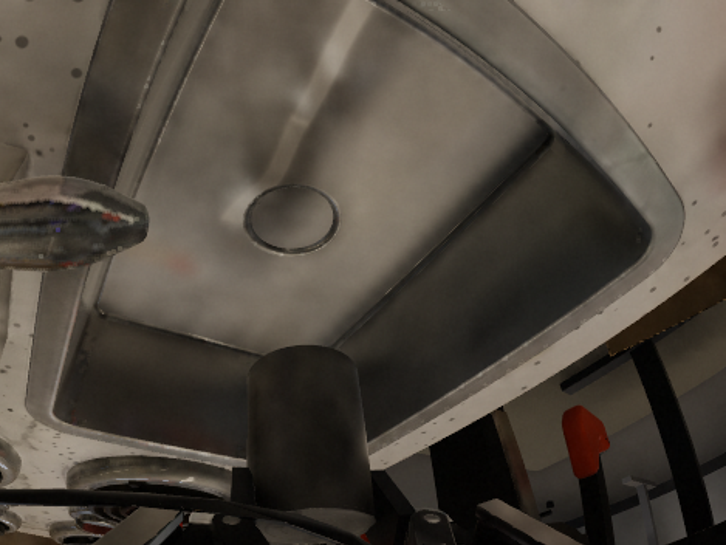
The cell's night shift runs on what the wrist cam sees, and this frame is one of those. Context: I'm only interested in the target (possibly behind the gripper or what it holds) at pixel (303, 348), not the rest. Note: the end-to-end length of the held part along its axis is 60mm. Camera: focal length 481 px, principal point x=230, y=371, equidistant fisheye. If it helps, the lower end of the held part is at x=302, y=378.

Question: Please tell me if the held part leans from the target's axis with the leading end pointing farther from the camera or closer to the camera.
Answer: farther
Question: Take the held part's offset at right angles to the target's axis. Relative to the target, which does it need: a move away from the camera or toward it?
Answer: toward
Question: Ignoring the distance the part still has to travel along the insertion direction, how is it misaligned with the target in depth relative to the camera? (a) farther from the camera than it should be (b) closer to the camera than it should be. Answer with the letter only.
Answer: a
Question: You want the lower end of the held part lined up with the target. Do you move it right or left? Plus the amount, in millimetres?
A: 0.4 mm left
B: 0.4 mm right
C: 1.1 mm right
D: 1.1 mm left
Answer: C
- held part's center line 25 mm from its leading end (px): x=306, y=435
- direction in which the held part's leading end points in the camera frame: [0.03, -0.82, 0.57]
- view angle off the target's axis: 56.1°
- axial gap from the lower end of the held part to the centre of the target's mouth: 1.7 mm
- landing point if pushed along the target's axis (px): x=302, y=375
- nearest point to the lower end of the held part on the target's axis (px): x=303, y=351
